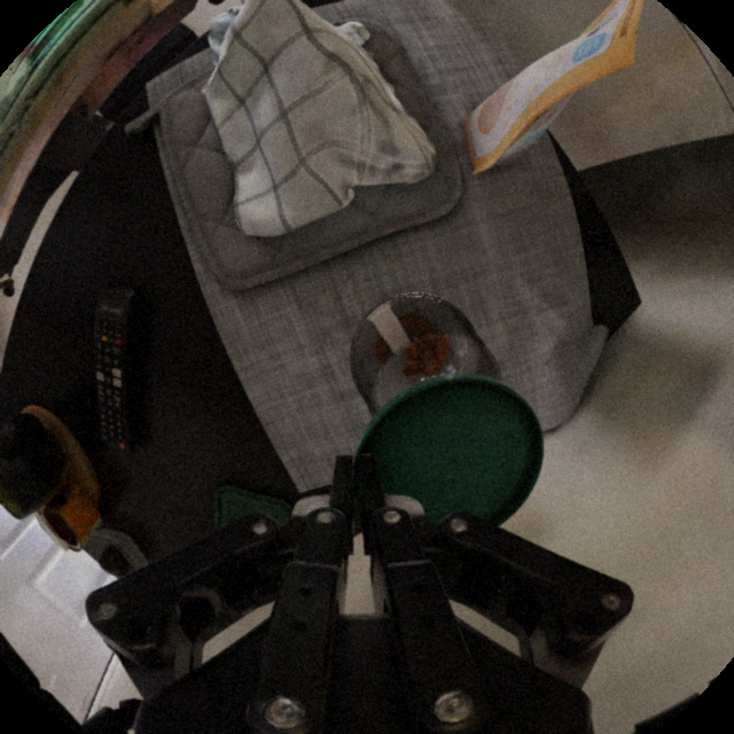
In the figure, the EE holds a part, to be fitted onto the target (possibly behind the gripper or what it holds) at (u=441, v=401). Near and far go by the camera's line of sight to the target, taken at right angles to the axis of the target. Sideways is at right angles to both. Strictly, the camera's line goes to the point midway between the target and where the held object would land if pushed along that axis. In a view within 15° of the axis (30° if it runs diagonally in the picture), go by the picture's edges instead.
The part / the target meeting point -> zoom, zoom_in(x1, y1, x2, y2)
zoom_in(260, 220, 560, 520)
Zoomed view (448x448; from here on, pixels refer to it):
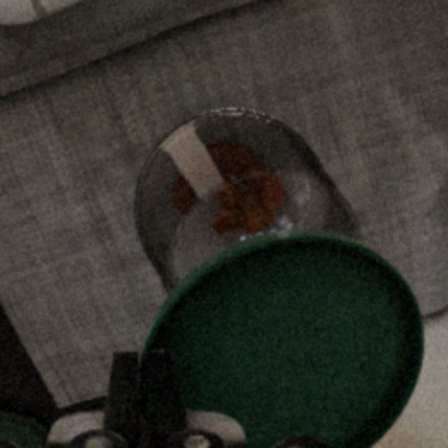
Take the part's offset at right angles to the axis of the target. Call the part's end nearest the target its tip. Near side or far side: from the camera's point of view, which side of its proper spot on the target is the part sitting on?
Far side
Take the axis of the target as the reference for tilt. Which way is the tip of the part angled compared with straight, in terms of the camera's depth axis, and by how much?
Away from the camera, 4°
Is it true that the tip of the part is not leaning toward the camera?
Yes
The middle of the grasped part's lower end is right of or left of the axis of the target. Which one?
left
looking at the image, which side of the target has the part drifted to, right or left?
left
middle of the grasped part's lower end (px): [286, 368]
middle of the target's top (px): [270, 271]
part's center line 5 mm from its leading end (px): [290, 377]
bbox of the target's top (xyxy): [166, 168, 365, 357]
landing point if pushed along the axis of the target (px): [265, 321]
